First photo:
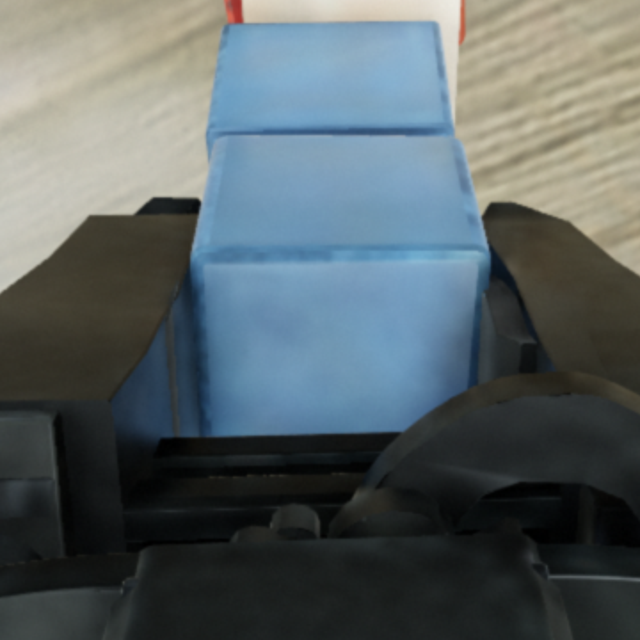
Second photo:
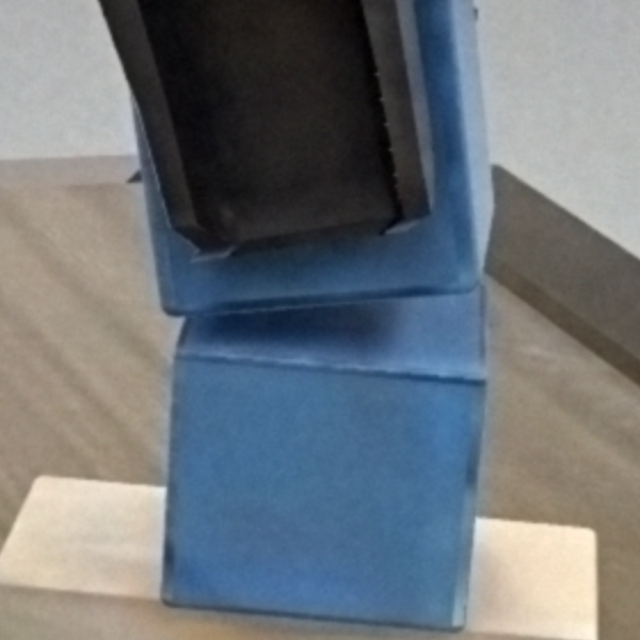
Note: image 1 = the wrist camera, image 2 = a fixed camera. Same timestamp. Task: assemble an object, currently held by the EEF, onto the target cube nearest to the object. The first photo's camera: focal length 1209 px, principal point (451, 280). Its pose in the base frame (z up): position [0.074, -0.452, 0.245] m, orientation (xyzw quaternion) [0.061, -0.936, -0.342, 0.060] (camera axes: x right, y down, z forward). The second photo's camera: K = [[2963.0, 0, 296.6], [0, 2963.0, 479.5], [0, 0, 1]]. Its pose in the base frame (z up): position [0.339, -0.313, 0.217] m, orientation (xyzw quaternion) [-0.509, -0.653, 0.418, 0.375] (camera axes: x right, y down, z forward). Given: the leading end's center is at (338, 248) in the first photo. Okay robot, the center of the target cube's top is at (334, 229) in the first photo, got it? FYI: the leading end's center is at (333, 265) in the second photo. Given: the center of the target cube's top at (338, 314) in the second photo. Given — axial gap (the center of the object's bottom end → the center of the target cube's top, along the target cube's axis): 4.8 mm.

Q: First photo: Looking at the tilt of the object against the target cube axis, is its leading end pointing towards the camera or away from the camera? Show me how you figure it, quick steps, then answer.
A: Leading end at (338, 248)
20 mm back along its center line: (340, 335)
If it were straight, that would be at (338, 362)
The difference has a component of 24.6 px towards the camera
At about 6.67 px/mm, that's 24.6 / 6.67 = 3.7 mm
Its tail end leans asin(3.7 / 20) = 11° that way, so its leading end points away from the camera
Answer: Away
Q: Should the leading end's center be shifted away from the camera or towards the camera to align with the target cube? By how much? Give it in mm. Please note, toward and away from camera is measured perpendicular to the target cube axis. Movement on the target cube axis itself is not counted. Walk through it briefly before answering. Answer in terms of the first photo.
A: The first photo: leading end at (338, 248), target cube at (334, 229)
The second photo: leading end at (333, 265), target cube at (338, 314)
Let g be the gap along the axis, d the offset away from the first photo's camera, and s the offset to the right in the first photo
s ≈ 0.5 mm
In the first photo it looks 2.3 mm out along the axis: 0.61 g + 0.79 d = 2.3
In the second photo it looks 4.7 mm out along the axis: 0.95 g - 0.02 d + 0.31 s = 4.7
Solving: g = 4.8 mm, d = -0.8 mm
Answer: 0.8 mm away
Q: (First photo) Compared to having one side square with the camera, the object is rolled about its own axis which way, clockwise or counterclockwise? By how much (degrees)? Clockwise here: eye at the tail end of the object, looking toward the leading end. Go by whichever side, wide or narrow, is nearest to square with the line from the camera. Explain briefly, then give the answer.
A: Across its leading end, its midline runs from (218, 247) to (456, 249)
Square to the camera, that would run from (218, 249) to (457, 246)
So it's rolled about 1° clockwise
Answer: 1 degree clockwise
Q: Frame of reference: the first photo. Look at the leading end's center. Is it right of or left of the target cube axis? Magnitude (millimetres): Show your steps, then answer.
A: Leading end at (338, 248), target cube at (334, 229)
Gap along the axis ≈ 4.8 mm
Pushed straight on, it lands at (338, 224)
Its miss has a component of 4.3 px right
Scale that way ≈ 8.01 px/mm
Offset = 4.3 / 8.01 = 0.5 mm
Answer: 0.5 mm right
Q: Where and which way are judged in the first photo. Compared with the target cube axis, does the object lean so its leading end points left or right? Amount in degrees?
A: 0 degrees
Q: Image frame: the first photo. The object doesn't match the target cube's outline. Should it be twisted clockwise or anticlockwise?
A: anticlockwise
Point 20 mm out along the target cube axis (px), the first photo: (334, 338)
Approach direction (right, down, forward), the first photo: [-0.07, -0.65, 0.76]
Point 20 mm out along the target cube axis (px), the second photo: (352, 116)
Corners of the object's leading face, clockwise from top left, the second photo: (201, 236), (498, 211), (481, 296), (155, 323)
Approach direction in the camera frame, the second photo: [-0.06, 0.93, 0.37]
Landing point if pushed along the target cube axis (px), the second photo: (330, 311)
